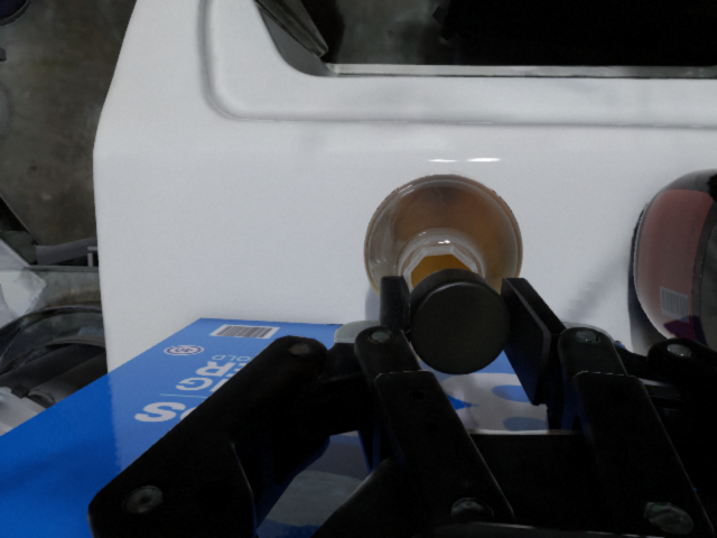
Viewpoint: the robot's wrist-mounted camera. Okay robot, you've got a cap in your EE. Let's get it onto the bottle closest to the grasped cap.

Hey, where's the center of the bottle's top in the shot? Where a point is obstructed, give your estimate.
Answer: (441, 287)
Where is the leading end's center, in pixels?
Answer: (452, 315)
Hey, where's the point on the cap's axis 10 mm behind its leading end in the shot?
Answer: (458, 325)
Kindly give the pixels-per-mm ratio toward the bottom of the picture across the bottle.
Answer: 3.1
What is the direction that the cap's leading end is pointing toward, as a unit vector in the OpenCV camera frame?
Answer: [-0.01, -0.21, 0.98]
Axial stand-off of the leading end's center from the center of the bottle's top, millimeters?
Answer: Hard to tell when looking along the axis: probably 0 to 11 mm. A look from the side would help.
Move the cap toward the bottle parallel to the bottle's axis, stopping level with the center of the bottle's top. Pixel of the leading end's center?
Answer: (452, 312)
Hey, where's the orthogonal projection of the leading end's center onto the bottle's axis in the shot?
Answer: (441, 289)
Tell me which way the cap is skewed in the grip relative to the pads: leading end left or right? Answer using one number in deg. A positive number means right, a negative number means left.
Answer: -1.2
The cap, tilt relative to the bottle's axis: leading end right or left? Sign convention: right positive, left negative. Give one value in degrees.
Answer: -9.5
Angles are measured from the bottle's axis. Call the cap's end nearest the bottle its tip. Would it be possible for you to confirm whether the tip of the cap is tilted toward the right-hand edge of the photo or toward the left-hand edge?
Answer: It is tilted toward the left-hand edge.
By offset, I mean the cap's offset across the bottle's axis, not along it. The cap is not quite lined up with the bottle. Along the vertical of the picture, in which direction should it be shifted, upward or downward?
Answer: Upward
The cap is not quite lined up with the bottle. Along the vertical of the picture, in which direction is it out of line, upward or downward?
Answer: Downward
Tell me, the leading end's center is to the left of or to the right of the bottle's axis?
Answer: right
